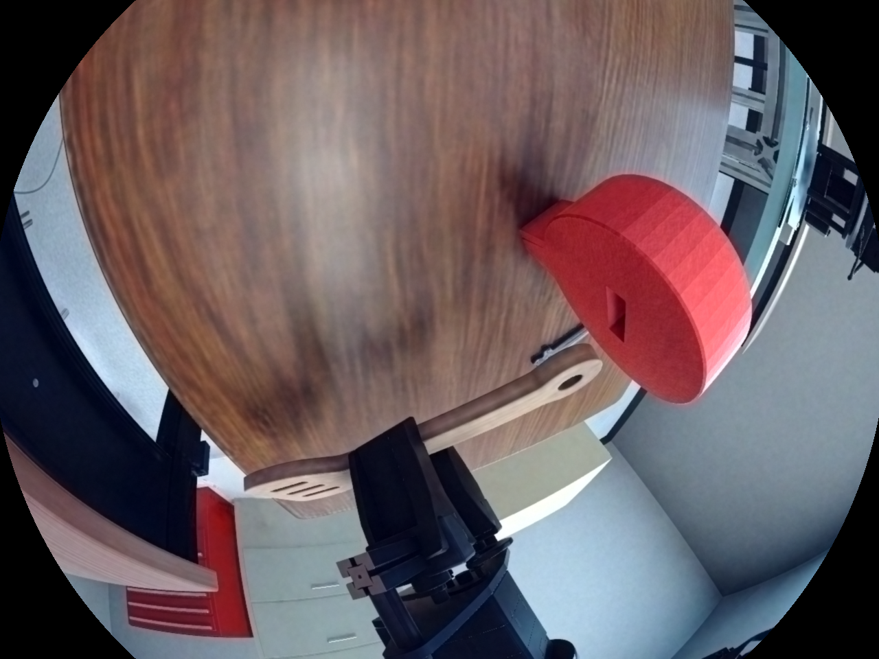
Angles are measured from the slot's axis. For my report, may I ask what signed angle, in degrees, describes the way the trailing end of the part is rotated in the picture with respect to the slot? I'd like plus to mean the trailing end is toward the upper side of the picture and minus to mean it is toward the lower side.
+11°
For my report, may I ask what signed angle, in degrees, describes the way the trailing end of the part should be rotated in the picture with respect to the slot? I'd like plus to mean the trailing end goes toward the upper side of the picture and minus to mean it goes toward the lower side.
-11°
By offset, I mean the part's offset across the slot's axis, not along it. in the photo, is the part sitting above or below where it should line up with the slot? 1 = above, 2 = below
2
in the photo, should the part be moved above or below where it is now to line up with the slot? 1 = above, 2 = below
1
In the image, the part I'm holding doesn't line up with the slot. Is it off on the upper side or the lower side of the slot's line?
lower
